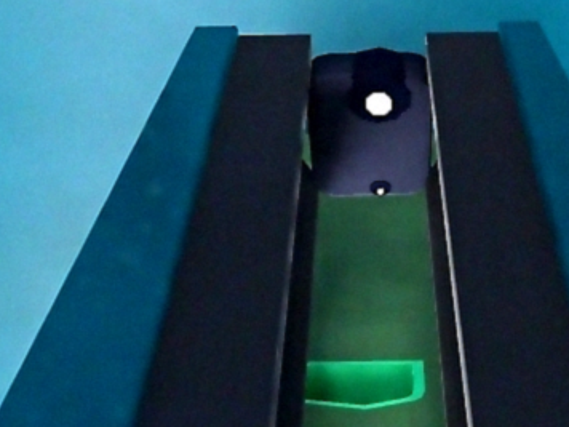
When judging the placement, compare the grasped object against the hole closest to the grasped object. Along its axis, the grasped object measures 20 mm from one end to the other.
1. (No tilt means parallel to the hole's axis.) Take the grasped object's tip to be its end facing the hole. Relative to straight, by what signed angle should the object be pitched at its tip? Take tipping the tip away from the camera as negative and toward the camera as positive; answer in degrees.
+10.5°

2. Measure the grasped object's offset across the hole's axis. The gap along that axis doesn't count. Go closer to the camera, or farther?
Closer.

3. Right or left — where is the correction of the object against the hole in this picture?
Left
